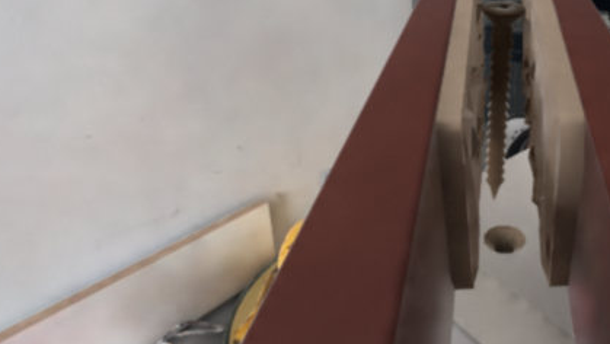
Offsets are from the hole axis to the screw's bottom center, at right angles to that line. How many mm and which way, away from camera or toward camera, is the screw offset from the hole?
2 mm away from the camera.
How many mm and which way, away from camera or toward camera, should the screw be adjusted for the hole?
2 mm toward the camera.
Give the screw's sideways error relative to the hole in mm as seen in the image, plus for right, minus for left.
-2 mm
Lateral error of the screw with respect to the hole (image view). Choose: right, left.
Left
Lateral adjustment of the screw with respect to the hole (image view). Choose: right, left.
Right
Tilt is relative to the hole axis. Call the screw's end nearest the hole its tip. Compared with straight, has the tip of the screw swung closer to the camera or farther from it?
farther
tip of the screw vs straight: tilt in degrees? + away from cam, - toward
+5.5°
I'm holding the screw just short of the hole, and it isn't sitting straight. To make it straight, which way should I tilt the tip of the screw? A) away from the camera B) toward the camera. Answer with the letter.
B
